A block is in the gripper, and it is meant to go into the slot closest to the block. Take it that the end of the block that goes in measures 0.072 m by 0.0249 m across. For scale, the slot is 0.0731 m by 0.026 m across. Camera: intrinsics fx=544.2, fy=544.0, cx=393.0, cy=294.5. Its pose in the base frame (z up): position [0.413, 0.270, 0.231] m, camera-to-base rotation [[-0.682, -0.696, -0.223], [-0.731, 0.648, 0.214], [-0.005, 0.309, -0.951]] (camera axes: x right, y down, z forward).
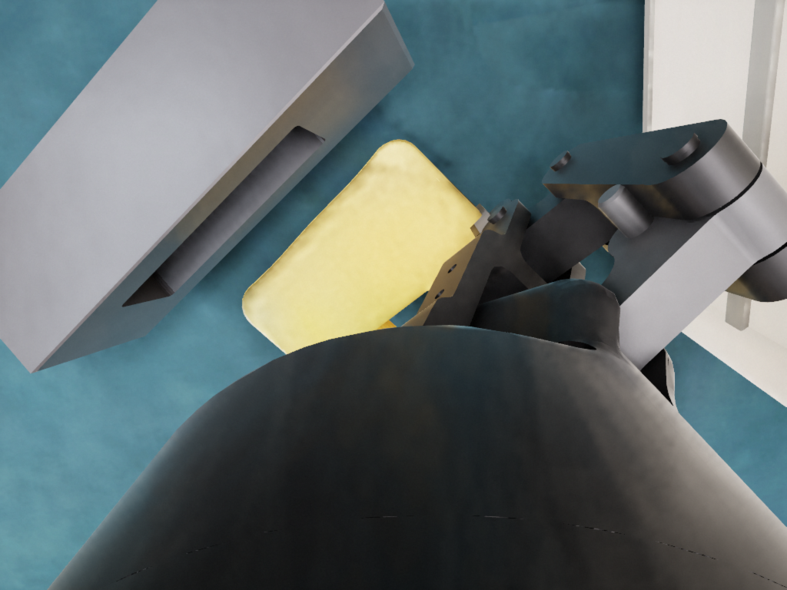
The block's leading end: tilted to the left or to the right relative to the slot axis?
left
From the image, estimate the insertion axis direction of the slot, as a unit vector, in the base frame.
[0.97, 0.00, -0.25]
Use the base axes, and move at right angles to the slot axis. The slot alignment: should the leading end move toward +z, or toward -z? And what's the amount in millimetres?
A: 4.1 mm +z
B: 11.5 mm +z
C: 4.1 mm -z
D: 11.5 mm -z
B
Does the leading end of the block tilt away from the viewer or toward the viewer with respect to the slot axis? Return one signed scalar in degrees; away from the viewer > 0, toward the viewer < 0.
-11
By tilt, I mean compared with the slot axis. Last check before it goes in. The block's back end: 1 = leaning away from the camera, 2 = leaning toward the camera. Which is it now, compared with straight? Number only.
1
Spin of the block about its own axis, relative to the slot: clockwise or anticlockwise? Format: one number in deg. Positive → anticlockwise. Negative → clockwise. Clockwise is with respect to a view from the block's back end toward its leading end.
1
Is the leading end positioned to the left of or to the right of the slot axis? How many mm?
right, 21.1 mm
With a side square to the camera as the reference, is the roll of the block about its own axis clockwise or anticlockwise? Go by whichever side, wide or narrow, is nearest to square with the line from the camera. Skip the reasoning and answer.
anticlockwise
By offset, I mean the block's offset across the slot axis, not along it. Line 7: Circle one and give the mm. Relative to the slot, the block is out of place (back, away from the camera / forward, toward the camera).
Back, away from the camera, 6.1 mm
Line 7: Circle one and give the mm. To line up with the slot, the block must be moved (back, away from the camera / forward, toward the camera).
Forward, toward the camera, 6.1 mm
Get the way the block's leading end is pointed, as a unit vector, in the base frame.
[1.00, 0.06, -0.04]
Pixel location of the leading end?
[315, 216]
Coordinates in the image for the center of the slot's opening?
[226, 221]
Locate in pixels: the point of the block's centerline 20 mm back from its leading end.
[362, 260]
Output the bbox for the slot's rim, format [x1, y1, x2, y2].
[119, 124, 326, 307]
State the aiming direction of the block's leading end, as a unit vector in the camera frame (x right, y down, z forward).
[-0.72, -0.67, -0.17]
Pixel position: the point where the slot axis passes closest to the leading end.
[258, 258]
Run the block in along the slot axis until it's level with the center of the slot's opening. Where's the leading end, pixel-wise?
[284, 180]
